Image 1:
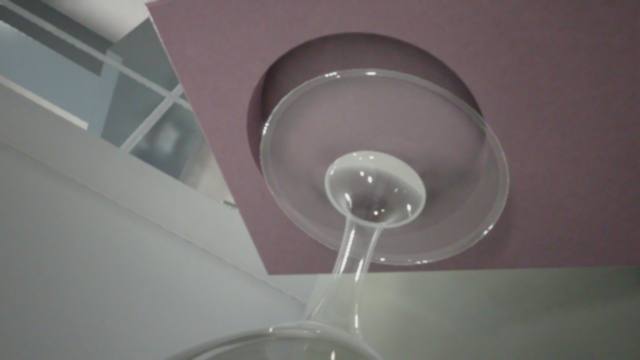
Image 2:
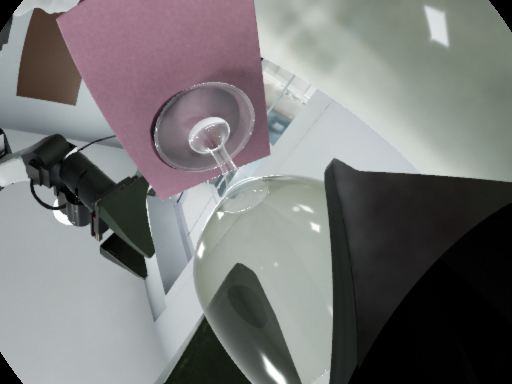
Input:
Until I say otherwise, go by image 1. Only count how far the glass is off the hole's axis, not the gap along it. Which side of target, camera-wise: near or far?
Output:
Far.
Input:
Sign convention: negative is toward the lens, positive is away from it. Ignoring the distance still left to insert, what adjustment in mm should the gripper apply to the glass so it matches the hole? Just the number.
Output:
-1.4
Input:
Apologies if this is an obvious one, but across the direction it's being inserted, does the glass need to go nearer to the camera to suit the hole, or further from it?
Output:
nearer
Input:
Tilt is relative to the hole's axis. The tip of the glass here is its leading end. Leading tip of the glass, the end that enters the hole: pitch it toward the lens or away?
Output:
Away
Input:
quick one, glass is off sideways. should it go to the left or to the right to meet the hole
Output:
to the left
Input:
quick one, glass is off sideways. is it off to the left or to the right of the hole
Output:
to the right
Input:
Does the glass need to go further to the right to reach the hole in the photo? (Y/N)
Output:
N
